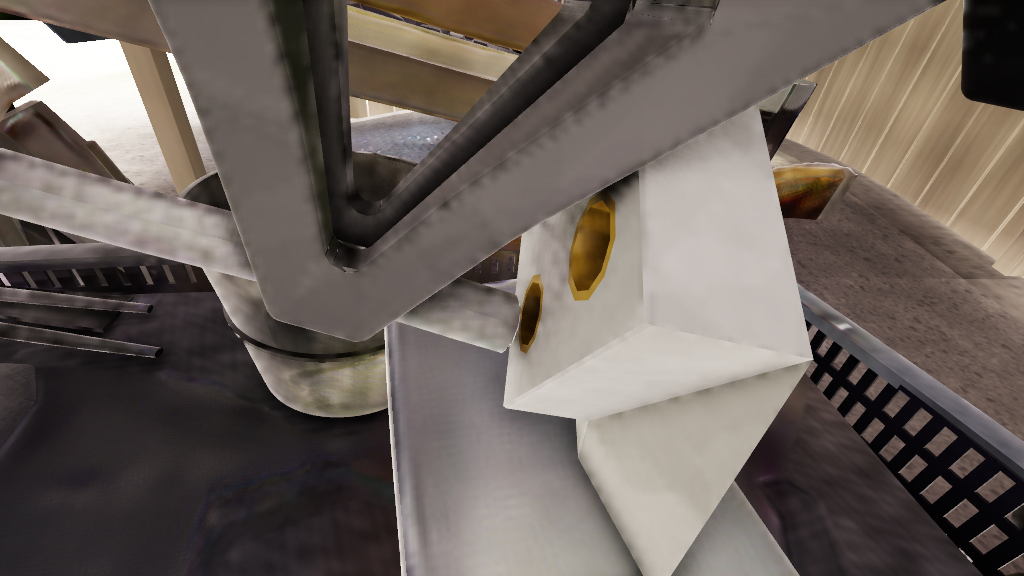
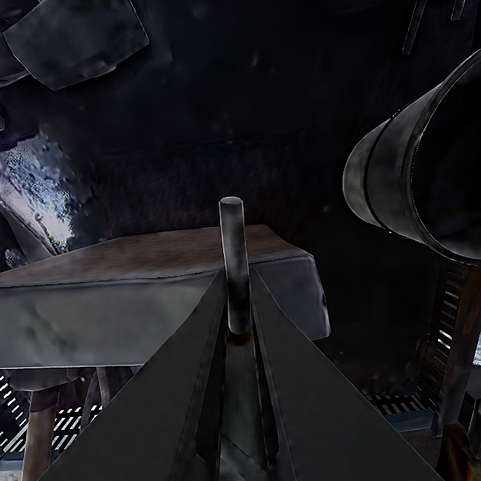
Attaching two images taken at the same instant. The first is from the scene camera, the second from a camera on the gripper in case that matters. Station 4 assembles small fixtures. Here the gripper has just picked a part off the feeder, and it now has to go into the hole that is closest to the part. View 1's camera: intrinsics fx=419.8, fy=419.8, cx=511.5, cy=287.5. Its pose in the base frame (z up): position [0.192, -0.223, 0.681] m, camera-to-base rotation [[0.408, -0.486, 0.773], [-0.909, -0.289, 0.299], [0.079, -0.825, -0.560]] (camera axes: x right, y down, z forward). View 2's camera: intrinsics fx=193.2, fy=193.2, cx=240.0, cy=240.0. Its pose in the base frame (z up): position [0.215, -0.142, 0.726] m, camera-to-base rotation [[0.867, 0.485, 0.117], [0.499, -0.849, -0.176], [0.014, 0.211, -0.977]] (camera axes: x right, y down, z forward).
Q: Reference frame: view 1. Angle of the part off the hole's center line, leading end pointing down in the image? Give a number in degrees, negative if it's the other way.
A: 5

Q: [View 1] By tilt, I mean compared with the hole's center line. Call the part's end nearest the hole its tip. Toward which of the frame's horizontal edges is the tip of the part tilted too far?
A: Toward the bottom edge

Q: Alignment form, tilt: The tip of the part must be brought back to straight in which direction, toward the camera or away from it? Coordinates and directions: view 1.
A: The tip must be brought back 9° toward the camera.
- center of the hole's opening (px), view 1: [530, 312]
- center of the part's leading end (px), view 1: [508, 323]
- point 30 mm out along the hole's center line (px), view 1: [362, 278]
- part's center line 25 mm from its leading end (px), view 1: [374, 284]
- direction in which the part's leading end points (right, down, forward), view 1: [0.89, 0.29, 0.35]
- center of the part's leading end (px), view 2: [239, 325]
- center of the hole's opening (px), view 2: [238, 335]
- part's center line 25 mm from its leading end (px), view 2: [237, 295]
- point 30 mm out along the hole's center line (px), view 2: [241, 290]
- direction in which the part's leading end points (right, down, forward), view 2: [0.02, 0.83, 0.55]
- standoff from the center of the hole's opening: 3.1 mm
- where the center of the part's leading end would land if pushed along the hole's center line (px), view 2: [239, 330]
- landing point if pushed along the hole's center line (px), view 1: [524, 326]

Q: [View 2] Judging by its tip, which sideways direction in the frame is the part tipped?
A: Right

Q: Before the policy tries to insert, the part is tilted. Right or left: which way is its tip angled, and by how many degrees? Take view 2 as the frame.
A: Right, 4 degrees
